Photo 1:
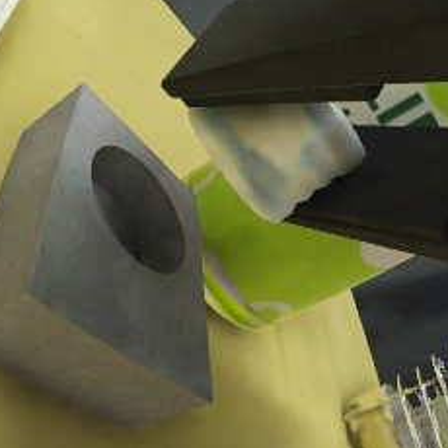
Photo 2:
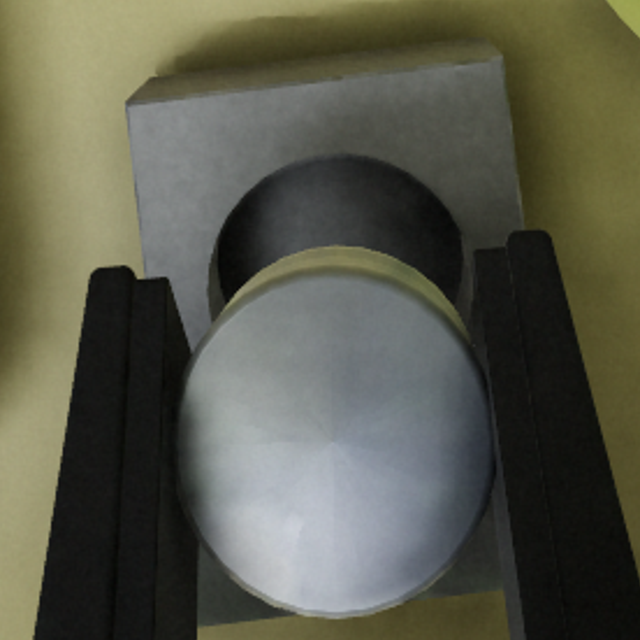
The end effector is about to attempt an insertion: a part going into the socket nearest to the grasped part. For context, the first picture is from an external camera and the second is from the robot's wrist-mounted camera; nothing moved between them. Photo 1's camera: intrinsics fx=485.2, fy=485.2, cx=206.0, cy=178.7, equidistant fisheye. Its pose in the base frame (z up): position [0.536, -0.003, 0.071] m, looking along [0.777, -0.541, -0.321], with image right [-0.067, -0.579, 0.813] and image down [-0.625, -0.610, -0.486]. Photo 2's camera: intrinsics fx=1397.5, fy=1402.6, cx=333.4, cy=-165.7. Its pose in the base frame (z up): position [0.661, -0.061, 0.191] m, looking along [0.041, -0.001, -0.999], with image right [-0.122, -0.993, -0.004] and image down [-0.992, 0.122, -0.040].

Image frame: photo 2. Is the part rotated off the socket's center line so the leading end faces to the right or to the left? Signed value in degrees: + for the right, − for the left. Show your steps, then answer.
Leading end at (339,391)
20 mm back along its center line: (333,436)
If it were straight, that would be at (339,472)
The difference has a component of 5.9 px to the left
At about 11.3 px/mm, that's 5.9 / 11.3 = 0.5 mm
Its tail end leans asin(0.5 / 20) = 1° that way, so its leading end points to the right
So: 1
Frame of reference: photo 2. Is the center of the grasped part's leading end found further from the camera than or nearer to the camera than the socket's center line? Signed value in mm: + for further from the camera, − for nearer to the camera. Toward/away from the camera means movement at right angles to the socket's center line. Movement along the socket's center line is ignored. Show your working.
Photo 2: leading end at (339,391), socket at (340,288)
Photo 1: leading end at (229,165), socket at (141,207)
Let g be the gap along the axis, d the offset away from photo 2's camera, and s the offset to the right in photo 2
s ≈ 0.0 mm
In photo 2 it looks 10.1 mm out along the axis: 0.27 g + 0.96 d = 10.1
In photo 1 it looks 18.8 mm out along the axis: 0.89 g - 0.41 d + 0.2 s = 18.8
Solving: g = 23.0 mm, d = 4.1 mm
So: 4.1
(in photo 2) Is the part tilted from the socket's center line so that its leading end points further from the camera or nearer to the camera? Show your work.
If it were straight, the part would be seen about 19° from end-on
It's seen about 11° from end-on
Its tail end leans 19 - 11 = 8° nearer to the camera, so its leading end points further from the camera
So: further
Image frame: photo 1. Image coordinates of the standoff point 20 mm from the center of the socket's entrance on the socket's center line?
(217,162)
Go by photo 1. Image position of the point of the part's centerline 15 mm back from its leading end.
(292,119)
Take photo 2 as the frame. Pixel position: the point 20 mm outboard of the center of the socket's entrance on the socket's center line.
(340,342)
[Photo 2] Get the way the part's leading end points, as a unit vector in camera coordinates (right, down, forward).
[0.03, 0.19, 0.98]
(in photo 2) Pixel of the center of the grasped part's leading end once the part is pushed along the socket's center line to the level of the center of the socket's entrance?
(339,322)
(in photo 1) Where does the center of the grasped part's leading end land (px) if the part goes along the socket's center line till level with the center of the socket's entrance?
(139,219)
